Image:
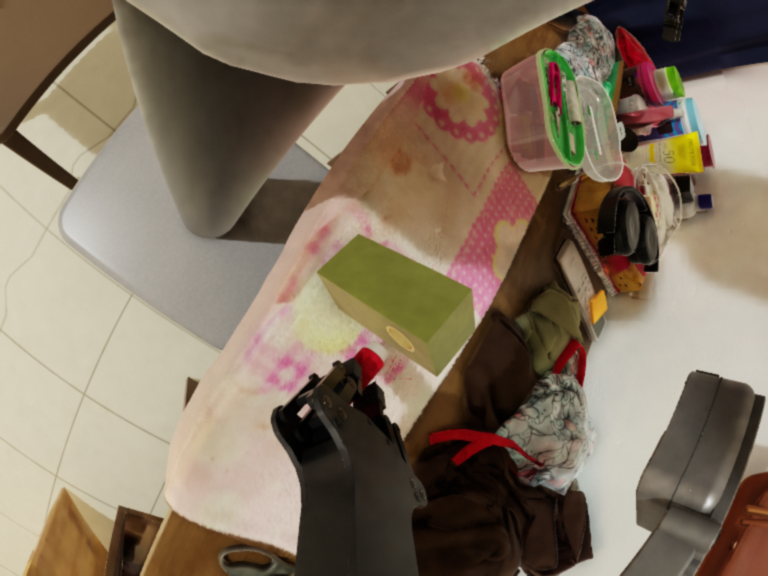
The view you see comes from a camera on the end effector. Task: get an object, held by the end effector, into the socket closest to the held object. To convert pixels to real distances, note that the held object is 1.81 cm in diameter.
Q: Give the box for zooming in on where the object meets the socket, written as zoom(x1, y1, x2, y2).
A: zoom(330, 310, 430, 410)
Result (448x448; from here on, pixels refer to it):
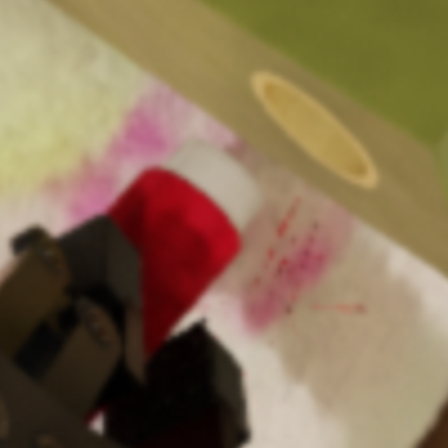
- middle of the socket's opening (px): [314, 130]
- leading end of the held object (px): [224, 173]
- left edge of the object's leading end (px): [186, 139]
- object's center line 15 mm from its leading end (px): [158, 248]
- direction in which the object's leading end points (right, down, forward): [0.61, -0.64, 0.47]
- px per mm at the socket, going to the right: 7.3
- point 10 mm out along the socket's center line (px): [266, 182]
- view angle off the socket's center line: 75°
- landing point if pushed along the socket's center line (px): [272, 121]
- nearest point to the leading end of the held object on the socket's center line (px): [264, 185]
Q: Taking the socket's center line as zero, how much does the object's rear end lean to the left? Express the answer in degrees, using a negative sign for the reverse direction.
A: -2
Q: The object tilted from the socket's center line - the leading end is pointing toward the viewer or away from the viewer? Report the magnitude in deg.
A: away, 9°
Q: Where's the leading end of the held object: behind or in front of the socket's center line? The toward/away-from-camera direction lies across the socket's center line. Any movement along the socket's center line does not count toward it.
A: behind
